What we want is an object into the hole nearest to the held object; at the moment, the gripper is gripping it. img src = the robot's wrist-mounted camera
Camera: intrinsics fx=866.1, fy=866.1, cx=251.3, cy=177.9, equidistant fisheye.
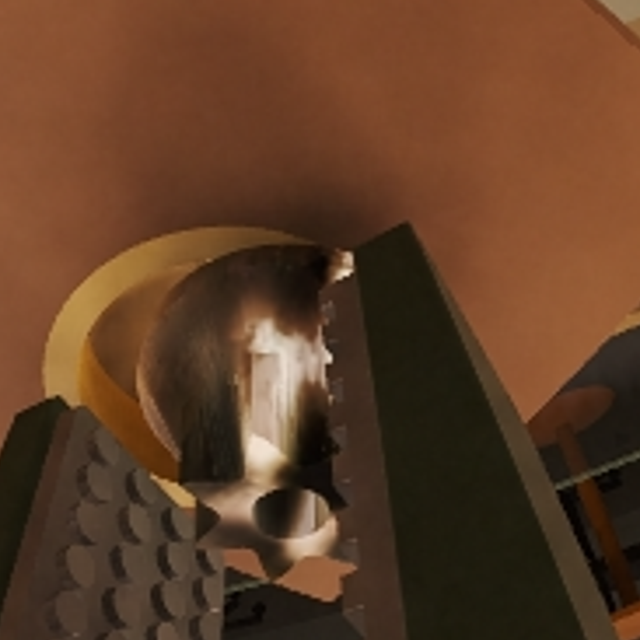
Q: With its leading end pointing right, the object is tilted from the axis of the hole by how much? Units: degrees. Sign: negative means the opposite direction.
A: 5.5
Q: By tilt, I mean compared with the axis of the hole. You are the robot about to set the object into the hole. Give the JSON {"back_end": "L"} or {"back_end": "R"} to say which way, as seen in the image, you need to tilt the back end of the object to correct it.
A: {"back_end": "R"}
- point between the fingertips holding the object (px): [271, 456]
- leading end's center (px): [287, 369]
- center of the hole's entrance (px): [225, 385]
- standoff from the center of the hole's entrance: 4 mm
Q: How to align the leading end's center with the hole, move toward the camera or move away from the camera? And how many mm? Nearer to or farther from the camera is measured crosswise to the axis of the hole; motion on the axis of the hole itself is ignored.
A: 4 mm away
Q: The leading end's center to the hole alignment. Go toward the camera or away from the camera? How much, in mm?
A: 4 mm away
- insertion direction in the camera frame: [-0.07, -0.43, 0.90]
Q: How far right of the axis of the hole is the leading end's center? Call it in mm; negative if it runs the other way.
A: 6
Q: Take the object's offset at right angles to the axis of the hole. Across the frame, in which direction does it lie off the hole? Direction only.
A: right
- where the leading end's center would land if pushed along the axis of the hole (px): [282, 343]
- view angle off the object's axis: 38.3°
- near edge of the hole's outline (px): [206, 259]
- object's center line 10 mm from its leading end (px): [288, 443]
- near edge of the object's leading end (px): [275, 243]
